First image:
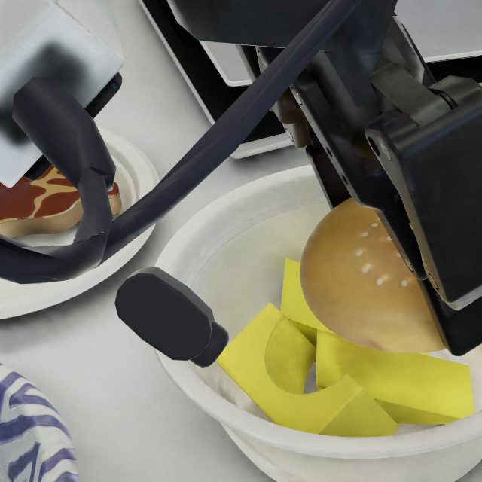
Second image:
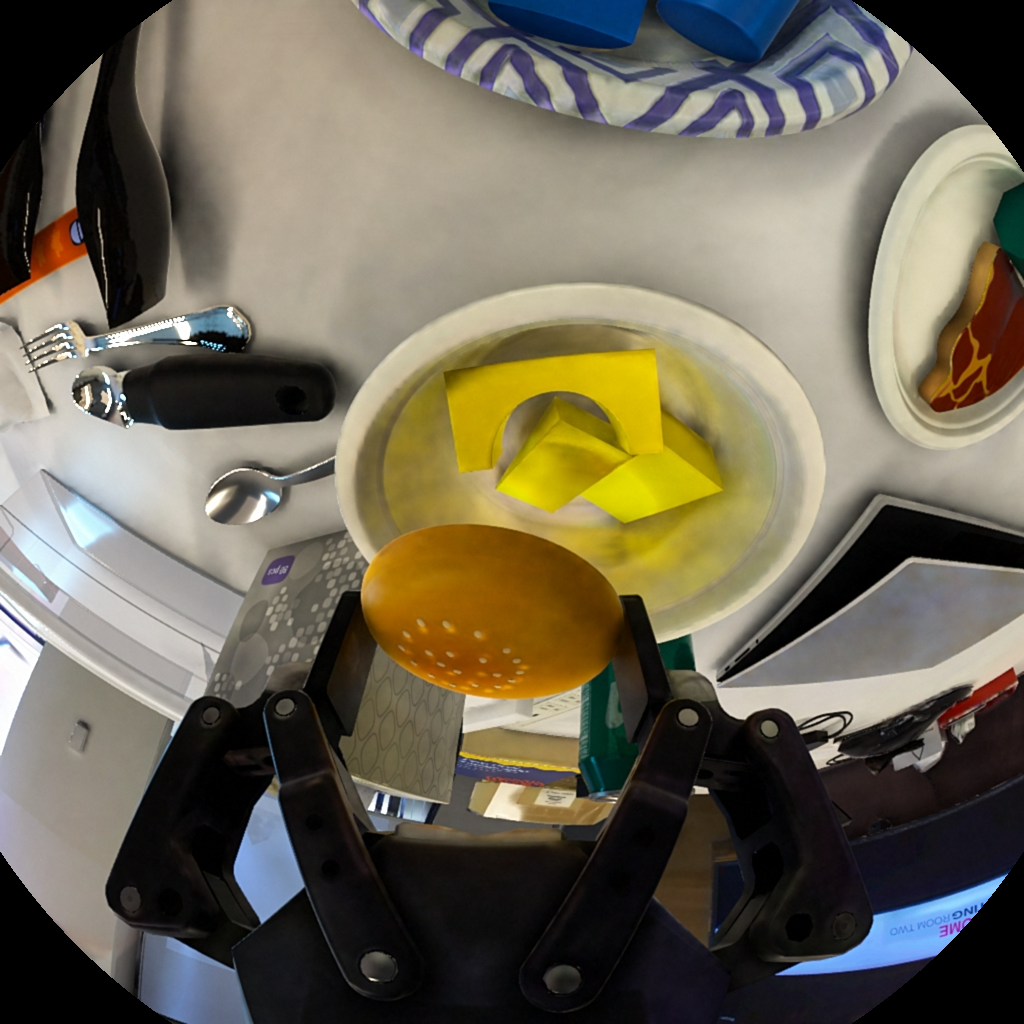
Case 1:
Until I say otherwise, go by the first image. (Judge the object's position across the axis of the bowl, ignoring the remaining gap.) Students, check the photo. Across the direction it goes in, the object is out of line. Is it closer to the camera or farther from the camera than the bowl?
Closer

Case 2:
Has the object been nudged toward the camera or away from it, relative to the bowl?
Toward it

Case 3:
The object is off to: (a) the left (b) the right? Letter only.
b

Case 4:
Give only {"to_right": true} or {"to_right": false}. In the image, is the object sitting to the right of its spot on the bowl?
{"to_right": true}

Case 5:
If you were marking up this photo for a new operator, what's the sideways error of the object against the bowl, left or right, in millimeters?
Right, 18 mm

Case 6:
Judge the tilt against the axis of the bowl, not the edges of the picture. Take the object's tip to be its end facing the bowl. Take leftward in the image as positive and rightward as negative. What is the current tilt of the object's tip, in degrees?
-2°

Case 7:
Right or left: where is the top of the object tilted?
left

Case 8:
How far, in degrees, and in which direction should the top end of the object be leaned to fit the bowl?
2° to the right
